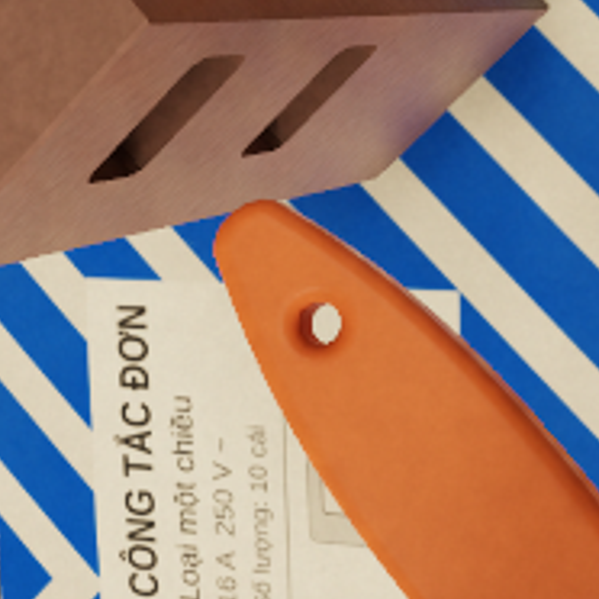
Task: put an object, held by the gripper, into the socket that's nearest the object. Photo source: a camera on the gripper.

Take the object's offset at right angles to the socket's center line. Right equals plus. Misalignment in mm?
-1 mm
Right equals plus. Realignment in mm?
1 mm
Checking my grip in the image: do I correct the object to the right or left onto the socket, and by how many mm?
Right, 1 mm
